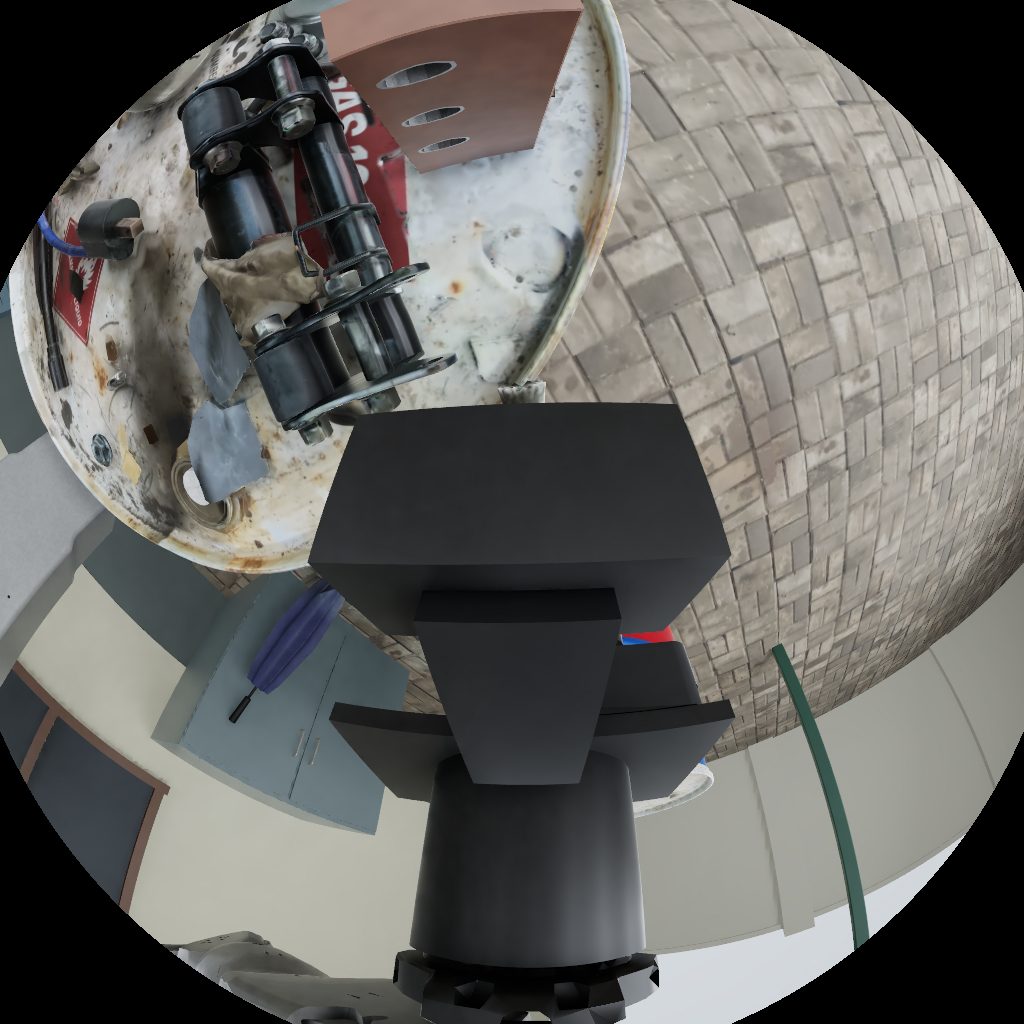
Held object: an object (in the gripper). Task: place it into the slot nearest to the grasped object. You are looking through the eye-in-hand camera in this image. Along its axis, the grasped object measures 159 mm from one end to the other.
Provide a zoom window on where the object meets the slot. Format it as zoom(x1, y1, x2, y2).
zoom(330, 50, 780, 500)
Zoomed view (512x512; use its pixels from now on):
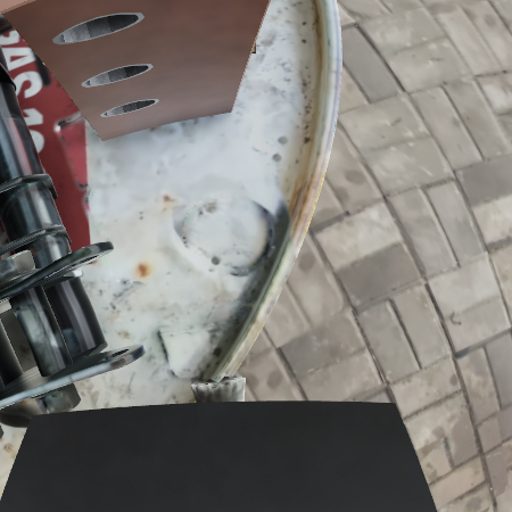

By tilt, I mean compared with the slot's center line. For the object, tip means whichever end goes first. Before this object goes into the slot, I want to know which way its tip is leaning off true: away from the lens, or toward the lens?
Toward the lens

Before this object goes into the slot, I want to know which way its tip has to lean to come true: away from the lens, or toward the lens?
Away from the lens

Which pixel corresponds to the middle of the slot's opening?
(117, 74)

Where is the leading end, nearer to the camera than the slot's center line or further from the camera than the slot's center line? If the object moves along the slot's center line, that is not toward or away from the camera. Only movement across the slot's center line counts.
Nearer

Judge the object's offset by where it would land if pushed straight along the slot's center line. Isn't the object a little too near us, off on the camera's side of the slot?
Yes

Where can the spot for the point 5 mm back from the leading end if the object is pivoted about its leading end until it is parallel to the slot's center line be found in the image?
(222, 393)

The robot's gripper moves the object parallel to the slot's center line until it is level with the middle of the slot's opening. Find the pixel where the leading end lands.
(134, 60)

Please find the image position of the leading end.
(218, 378)

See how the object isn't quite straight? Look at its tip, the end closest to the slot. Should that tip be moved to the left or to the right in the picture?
Left

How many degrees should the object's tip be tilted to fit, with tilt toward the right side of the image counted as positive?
-9.5°

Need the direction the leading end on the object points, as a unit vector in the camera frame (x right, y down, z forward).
[-0.06, -0.80, -0.60]
